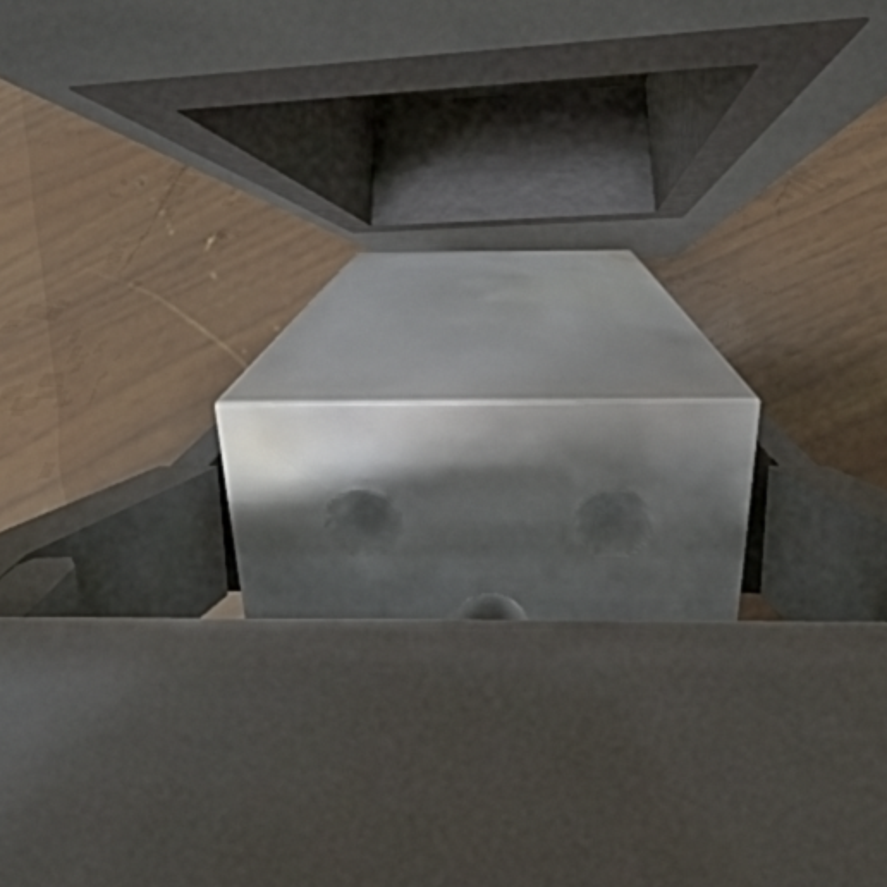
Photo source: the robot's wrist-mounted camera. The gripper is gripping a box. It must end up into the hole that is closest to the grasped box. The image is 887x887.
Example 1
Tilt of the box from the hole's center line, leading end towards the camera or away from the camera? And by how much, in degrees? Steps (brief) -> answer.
If it were straight, the box would be seen about 86° from end-on
It's seen about 111° from end-on
Its rear end leans 111 - 86 = 25° away from the camera, so its leading end points towards the camera
=> 25° towards
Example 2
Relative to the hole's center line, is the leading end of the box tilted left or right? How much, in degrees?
0°
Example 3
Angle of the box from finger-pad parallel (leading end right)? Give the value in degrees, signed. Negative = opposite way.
0
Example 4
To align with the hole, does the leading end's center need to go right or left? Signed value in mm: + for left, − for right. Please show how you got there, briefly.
Leading end at (491, 300), hole at (489, 176)
Gap along the axis ≈ 18.7 mm
Pushed straight in, it lands at (488, 176)
Its miss has a component of 0.6 px left
Scale that way ≈ 6.59 px/mm
Offset = 0.6 / 6.59 = 0.1 mm
=> -0.1
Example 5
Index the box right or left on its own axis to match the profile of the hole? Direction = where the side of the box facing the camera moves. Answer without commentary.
left
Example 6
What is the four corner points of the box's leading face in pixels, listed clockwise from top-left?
(356, 251), (631, 249), (763, 399), (211, 402)
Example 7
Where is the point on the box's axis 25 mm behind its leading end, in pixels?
(493, 453)
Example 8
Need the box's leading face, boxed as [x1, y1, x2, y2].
[211, 249, 763, 402]
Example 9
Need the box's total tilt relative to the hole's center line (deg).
25
